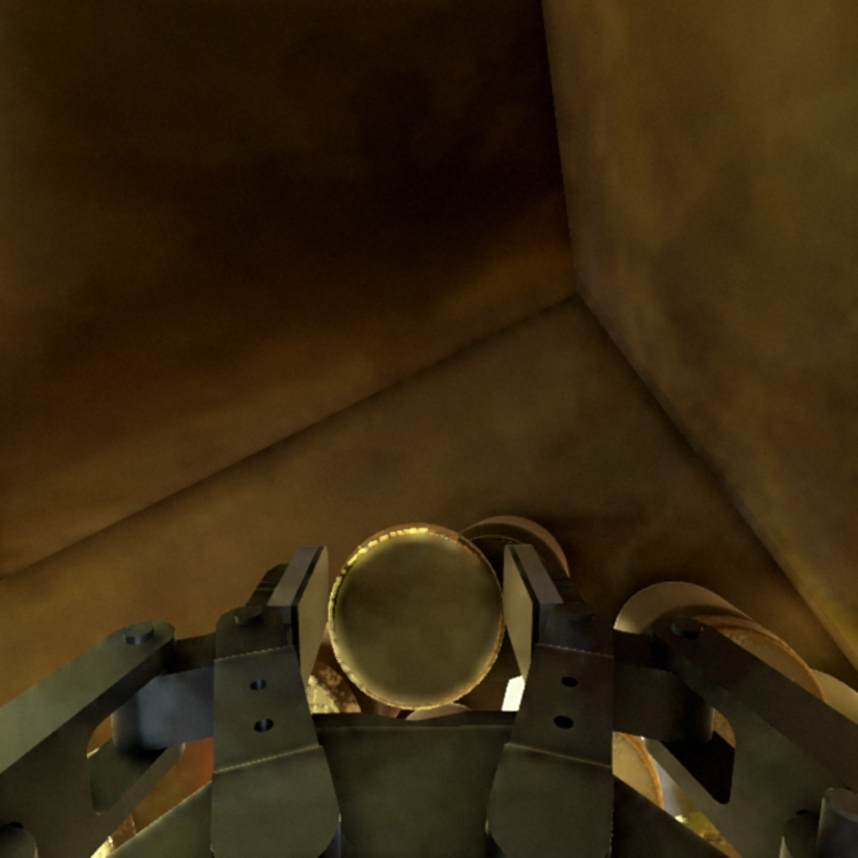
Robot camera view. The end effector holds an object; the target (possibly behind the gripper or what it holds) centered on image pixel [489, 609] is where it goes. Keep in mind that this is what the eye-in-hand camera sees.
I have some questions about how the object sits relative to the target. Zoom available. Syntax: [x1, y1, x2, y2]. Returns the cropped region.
[220, 430, 610, 820]
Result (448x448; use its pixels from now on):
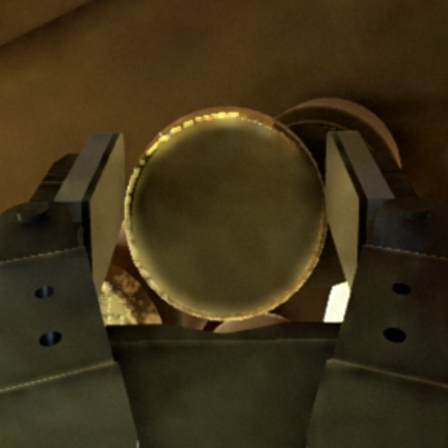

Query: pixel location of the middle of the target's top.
(309, 206)

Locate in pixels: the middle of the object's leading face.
(226, 206)

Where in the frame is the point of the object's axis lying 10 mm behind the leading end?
(226, 213)

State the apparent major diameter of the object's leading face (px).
206

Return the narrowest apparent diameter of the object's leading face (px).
197

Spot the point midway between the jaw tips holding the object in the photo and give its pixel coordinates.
(225, 177)

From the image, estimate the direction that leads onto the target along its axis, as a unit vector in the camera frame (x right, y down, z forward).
[0.22, 0.09, 0.97]

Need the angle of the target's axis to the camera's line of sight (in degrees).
14

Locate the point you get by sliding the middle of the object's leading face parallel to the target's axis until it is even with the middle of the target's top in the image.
(238, 195)

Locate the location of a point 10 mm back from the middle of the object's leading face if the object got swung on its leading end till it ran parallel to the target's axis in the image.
(216, 215)

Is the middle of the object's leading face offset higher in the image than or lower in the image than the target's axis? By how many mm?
2 mm higher

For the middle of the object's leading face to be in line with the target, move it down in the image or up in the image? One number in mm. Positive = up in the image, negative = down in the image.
-2

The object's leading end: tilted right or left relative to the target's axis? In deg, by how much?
13° left

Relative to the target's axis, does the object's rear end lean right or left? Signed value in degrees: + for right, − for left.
13
